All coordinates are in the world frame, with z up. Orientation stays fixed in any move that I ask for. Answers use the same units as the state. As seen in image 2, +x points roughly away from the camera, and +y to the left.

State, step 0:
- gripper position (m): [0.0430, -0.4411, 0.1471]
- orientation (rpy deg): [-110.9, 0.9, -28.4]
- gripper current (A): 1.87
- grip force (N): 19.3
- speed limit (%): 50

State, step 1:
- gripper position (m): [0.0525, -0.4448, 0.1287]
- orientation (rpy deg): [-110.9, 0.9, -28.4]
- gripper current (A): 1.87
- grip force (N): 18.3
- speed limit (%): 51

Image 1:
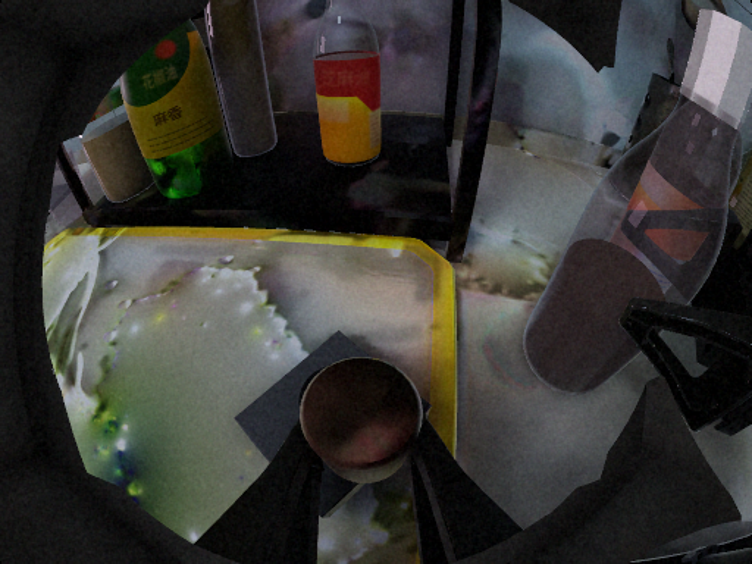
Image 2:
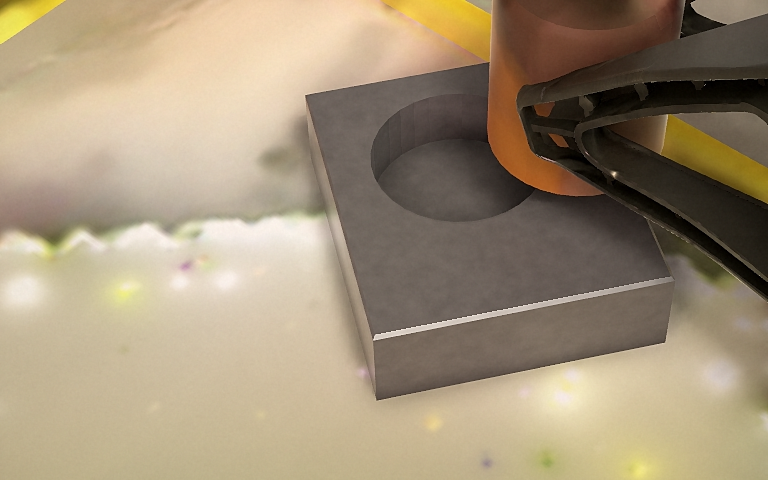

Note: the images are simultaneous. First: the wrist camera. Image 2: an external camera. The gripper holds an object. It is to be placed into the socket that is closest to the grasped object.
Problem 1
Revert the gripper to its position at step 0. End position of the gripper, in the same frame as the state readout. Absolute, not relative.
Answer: [0.0430, -0.4411, 0.1471]
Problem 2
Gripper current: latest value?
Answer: 1.87 A
